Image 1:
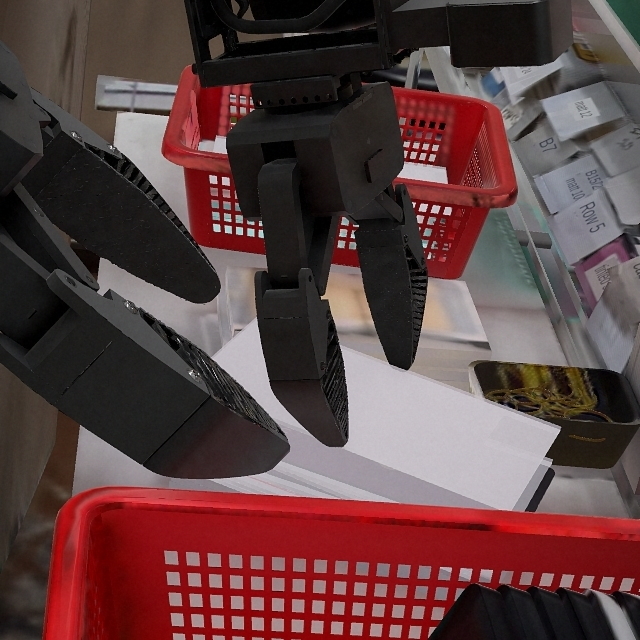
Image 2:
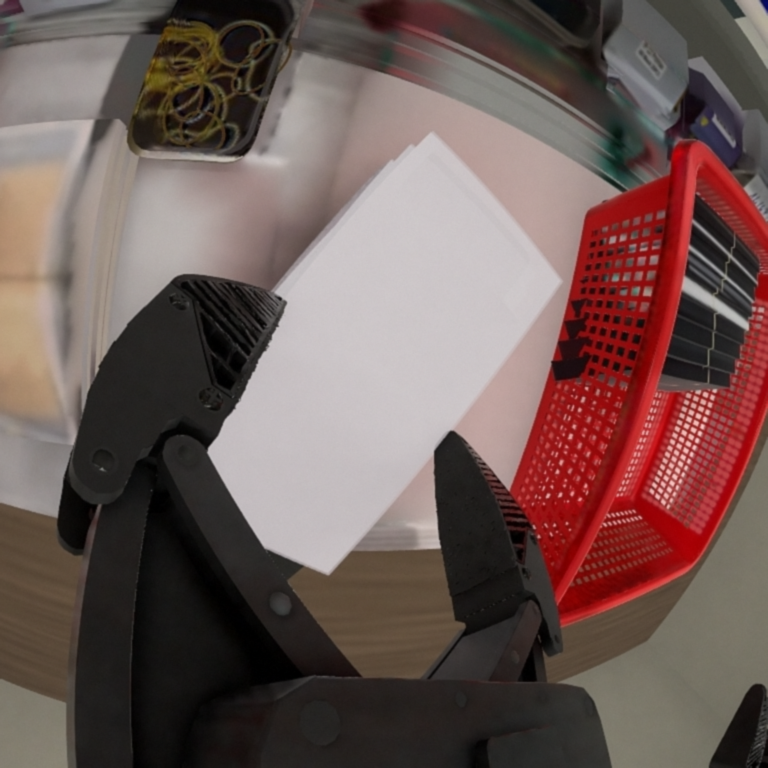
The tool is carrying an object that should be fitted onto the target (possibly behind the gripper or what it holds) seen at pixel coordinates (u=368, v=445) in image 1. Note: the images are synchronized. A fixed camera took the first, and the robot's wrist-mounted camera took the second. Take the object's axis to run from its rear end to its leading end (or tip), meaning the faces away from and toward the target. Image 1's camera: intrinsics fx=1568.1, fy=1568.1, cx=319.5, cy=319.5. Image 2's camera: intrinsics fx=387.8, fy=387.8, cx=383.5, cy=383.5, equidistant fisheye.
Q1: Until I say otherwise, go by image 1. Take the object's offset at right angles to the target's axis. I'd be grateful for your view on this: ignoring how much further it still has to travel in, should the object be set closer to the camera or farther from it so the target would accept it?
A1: closer

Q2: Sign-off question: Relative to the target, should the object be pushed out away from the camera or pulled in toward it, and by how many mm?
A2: In toward the camera, 1 mm

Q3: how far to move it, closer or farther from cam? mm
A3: closer, 1 mm

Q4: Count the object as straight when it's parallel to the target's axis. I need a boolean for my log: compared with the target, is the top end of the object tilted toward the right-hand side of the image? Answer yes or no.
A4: yes
